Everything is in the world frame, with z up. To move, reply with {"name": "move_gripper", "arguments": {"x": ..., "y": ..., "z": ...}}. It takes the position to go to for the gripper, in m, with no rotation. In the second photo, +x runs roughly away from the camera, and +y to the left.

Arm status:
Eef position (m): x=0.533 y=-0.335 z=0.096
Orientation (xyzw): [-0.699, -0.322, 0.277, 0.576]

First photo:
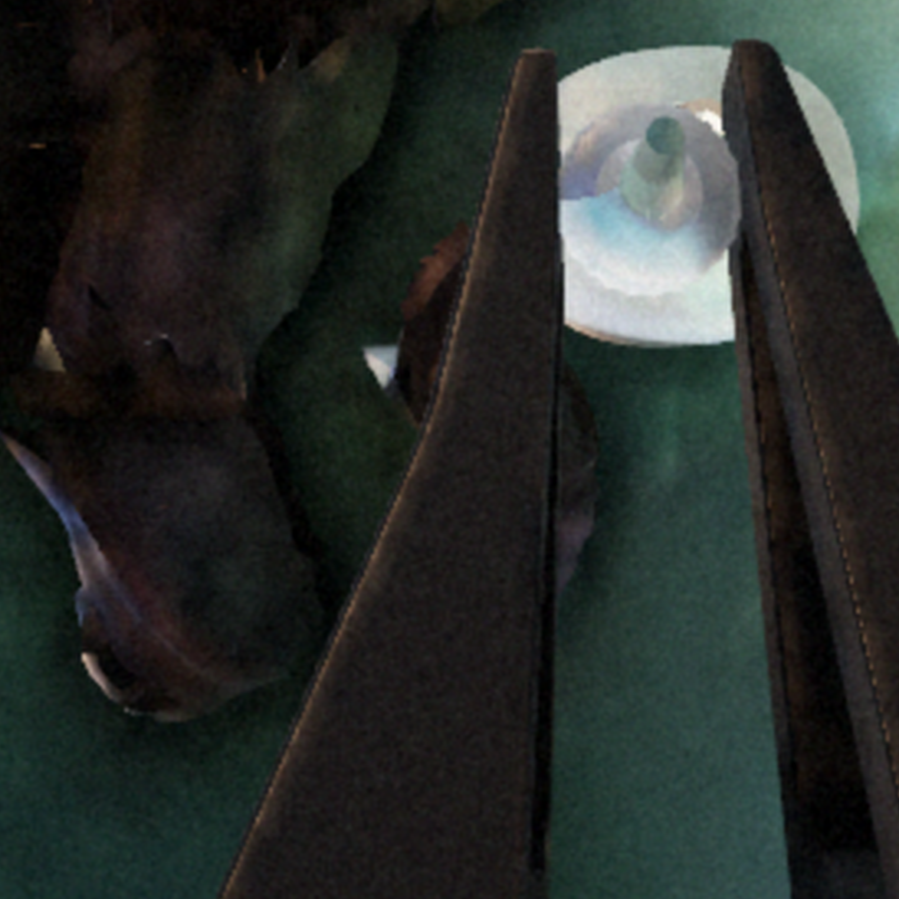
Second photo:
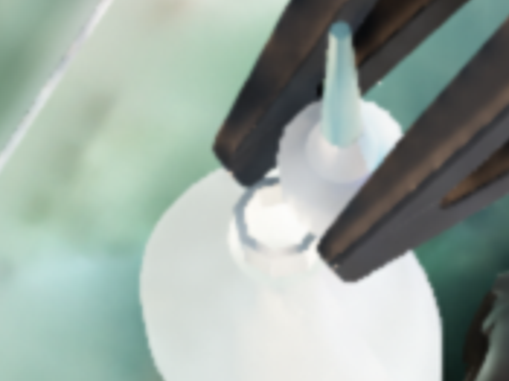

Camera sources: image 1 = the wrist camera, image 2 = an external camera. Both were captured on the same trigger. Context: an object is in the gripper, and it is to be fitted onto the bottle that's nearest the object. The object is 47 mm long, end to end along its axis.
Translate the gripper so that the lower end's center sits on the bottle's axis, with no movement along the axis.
{"name": "move_gripper", "arguments": {"x": 0.533, "y": -0.326, "z": 0.096}}
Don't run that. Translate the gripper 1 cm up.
{"name": "move_gripper", "arguments": {"x": 0.533, "y": -0.335, "z": 0.106}}
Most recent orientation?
[-0.699, -0.322, 0.277, 0.576]
